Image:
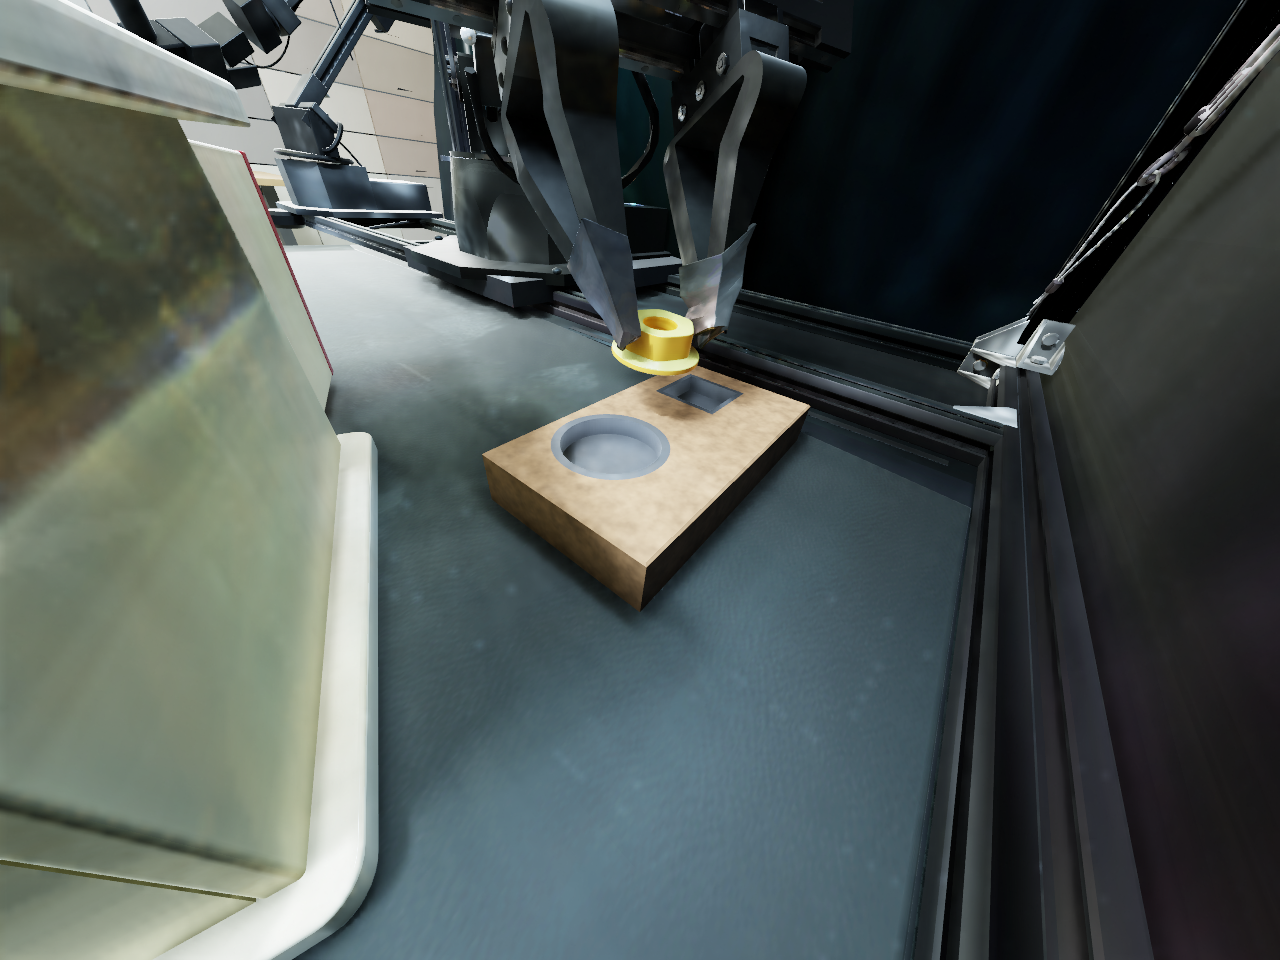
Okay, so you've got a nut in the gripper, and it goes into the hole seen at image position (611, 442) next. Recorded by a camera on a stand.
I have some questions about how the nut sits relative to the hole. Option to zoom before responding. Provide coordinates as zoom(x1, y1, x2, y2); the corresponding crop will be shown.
zoom(510, 230, 770, 490)
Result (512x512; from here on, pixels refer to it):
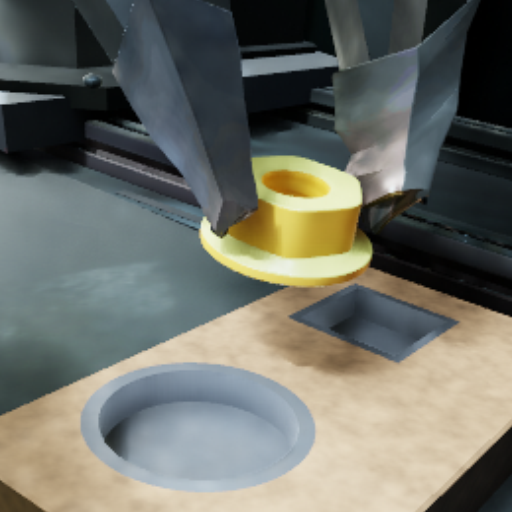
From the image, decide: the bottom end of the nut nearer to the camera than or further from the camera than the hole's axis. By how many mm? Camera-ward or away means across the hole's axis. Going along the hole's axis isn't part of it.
further, 27.8 mm
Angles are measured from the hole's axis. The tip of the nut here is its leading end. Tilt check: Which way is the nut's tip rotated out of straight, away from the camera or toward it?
The tip is rotated 5° away from the camera.
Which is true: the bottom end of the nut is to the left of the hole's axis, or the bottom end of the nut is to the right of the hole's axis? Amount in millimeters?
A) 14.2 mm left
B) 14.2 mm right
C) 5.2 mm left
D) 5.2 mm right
B
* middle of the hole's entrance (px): (199, 419)
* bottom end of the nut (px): (285, 246)
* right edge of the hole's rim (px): (298, 427)
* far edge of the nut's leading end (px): (286, 211)
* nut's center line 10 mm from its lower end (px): (293, 196)
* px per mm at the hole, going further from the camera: 2.9
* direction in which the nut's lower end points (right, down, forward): [-0.13, 0.72, 0.68]
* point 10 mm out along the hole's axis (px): (201, 373)
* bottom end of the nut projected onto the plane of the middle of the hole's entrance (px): (273, 356)
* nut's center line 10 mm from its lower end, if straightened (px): (291, 195)
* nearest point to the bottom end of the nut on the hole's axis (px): (204, 296)
